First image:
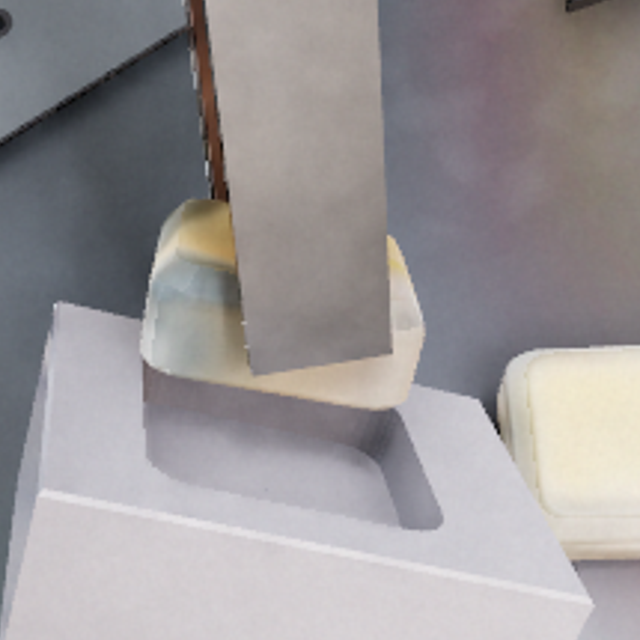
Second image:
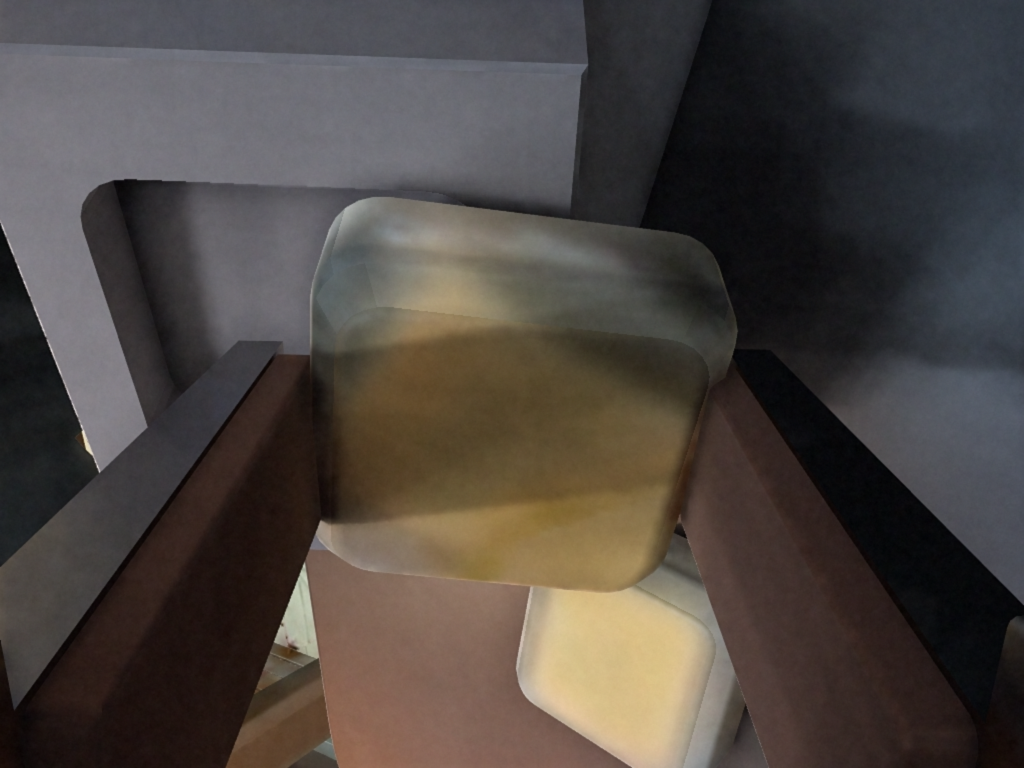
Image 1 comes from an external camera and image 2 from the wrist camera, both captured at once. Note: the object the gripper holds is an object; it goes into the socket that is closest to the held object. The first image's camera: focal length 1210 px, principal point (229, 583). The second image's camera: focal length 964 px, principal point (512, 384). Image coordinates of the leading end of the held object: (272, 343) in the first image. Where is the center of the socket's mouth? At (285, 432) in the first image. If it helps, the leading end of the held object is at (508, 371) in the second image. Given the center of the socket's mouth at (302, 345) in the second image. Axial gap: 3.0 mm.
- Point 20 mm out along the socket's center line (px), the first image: (339, 276)
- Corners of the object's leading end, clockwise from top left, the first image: (154, 278), (384, 319), (410, 418), (135, 372)
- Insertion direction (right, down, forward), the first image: [-0.27, 0.80, 0.53]
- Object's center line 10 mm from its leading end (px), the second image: (507, 441)
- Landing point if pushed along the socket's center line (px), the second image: (509, 350)
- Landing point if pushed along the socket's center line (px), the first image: (265, 363)
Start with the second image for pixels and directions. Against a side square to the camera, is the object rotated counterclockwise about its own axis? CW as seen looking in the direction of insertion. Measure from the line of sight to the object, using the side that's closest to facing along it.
No
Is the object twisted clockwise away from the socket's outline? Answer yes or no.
Yes
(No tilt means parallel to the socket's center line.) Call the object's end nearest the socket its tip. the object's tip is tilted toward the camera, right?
no
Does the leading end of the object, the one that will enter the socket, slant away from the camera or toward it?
away
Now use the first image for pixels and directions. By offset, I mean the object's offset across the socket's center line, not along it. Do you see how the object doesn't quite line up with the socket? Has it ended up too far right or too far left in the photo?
It's ended up too far left.
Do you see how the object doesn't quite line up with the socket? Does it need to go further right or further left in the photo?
It needs to go further right.
